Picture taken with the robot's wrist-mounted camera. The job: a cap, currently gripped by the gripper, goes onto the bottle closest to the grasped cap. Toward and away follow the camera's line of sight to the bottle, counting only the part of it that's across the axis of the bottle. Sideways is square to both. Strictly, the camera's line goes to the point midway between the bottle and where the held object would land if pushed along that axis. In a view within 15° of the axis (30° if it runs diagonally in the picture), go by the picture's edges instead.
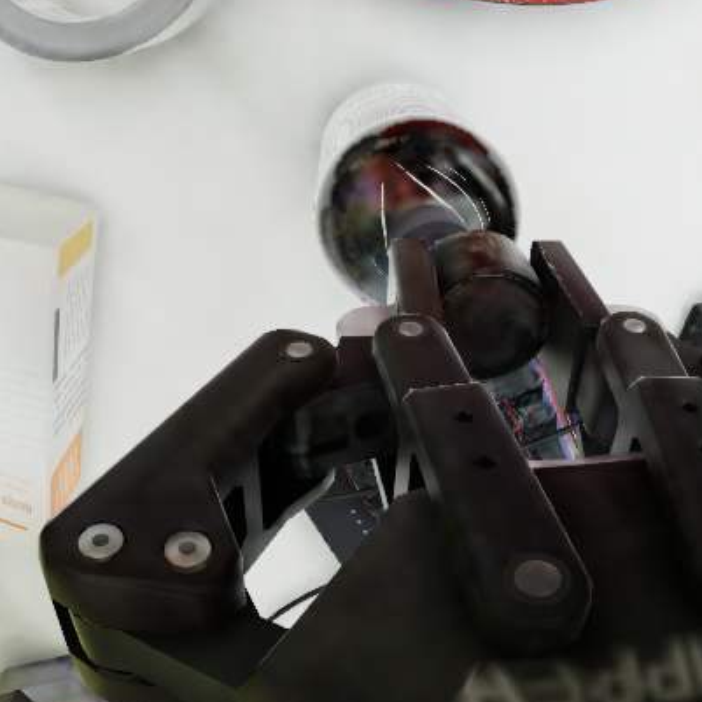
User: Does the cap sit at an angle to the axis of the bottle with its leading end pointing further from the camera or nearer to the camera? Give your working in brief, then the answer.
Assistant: If it were straight, the cap would be seen about 24° from end-on
It's seen about 30° from end-on
Its rear end leans 30 - 24 = 6° further from the camera, so its leading end points nearer to the camera
=> nearer

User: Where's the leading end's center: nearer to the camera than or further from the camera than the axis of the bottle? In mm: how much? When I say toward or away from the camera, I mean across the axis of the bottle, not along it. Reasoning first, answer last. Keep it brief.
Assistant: Leading end at (472, 283), bottle at (437, 266)
Gap along the axis ≈ 8.3 mm
Pushed straight on, it lands at (466, 270)
Its miss has a component of 14.6 px further from the camera
Scale that way ≈ 3.95 px/mm
Offset = 14.6 / 3.95 = 3.7 mm
=> further, 3.7 mm
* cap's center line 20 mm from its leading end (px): (489, 329)
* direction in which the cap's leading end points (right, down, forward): [-0.01, -0.41, 0.91]
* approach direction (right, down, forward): [0.00, -0.31, 0.95]
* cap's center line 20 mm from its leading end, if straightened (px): (489, 320)
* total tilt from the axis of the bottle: 6 degrees
